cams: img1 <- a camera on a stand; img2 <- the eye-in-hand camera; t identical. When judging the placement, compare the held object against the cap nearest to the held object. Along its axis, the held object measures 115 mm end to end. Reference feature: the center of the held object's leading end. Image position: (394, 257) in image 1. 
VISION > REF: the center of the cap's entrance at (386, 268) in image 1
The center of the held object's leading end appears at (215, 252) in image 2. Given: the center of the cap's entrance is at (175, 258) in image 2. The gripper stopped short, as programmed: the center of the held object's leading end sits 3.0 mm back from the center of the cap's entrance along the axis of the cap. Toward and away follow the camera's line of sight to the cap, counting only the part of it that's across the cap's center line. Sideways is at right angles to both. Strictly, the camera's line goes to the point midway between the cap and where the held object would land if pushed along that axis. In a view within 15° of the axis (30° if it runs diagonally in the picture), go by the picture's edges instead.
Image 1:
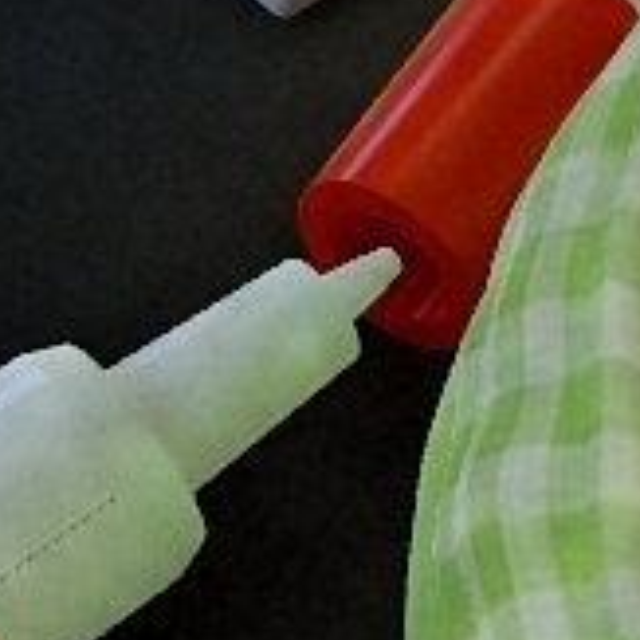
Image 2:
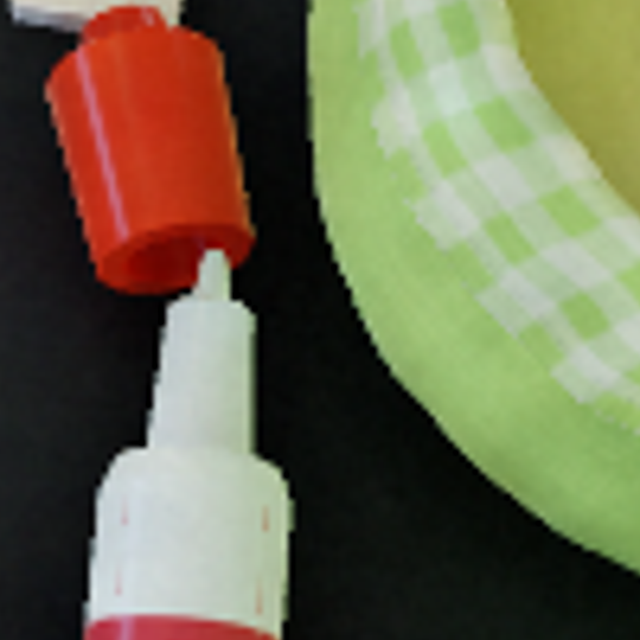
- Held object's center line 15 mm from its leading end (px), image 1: (220, 381)
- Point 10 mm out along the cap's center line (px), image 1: (305, 363)
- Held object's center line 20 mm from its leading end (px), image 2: (199, 447)
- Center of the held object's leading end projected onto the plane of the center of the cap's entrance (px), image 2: (208, 225)
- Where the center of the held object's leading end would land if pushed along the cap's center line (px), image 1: (419, 228)
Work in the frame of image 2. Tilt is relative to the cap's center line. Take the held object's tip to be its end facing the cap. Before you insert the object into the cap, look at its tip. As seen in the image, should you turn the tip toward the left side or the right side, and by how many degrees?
The left side, 16 degrees
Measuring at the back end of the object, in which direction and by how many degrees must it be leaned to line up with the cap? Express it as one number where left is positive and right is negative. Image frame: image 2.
-16°
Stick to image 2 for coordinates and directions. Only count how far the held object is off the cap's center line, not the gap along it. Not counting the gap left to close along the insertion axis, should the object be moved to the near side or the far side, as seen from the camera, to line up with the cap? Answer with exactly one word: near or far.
far
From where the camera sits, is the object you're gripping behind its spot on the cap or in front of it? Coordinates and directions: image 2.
In front
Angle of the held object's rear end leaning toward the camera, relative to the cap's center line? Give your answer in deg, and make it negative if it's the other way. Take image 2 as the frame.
-1
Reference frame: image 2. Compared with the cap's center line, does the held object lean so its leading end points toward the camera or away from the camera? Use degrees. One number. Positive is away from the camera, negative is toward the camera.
-1
